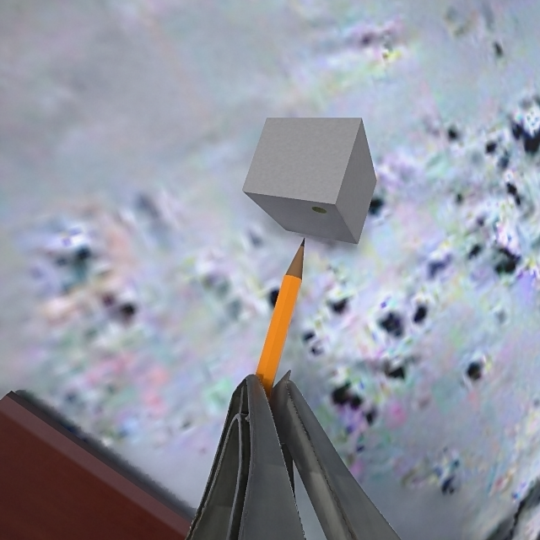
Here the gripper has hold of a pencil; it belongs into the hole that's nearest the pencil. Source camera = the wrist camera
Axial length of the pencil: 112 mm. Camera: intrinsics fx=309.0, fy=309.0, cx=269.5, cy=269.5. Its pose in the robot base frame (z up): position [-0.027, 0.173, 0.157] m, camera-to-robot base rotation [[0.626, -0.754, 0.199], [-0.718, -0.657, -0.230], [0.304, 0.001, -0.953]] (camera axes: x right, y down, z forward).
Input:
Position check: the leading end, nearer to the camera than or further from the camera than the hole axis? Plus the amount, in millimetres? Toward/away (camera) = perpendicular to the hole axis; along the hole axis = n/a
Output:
Further, 4.8 mm

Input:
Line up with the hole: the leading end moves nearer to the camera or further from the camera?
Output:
Nearer

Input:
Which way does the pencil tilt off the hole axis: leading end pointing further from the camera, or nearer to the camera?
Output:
Further

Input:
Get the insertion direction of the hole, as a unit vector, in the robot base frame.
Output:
[0.93, 0.38, 0.00]

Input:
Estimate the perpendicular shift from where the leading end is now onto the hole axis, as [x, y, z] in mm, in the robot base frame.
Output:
[0.1, -0.2, 5.3]

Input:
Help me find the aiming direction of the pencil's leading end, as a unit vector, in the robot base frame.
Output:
[0.92, 0.37, -0.10]

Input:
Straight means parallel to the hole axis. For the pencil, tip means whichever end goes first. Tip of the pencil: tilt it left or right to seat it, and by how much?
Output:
Right by 1.7°
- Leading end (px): [304, 237]
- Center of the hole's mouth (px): [319, 210]
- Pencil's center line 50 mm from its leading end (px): [269, 363]
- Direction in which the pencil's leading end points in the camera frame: [0.28, -0.94, 0.19]
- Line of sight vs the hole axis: 71.4°
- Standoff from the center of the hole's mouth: 10.7 mm
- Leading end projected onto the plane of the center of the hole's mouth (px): [312, 212]
